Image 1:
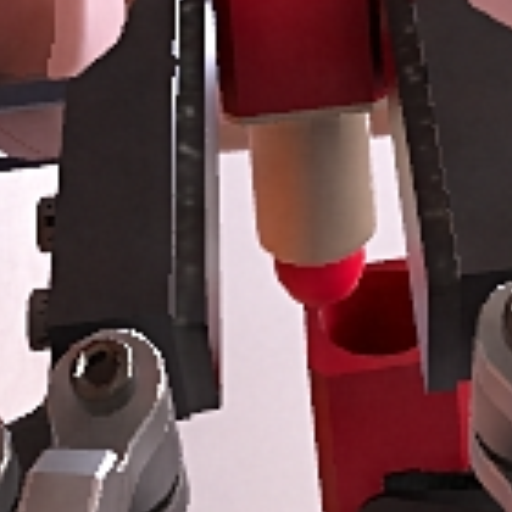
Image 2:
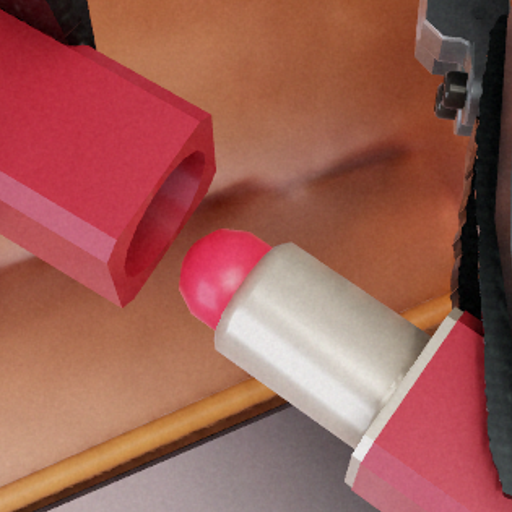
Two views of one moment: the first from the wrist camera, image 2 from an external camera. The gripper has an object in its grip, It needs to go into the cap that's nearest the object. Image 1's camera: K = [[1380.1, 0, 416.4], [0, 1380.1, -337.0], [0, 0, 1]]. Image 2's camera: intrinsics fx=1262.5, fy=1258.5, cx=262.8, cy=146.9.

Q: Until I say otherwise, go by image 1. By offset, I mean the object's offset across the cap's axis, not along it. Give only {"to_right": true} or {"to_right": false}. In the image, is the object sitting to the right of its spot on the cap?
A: {"to_right": false}
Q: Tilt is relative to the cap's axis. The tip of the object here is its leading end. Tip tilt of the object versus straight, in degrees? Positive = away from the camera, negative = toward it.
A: -5°
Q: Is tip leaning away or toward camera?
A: toward
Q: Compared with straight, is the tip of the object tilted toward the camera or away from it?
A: The tip is tilted 5° toward the camera.
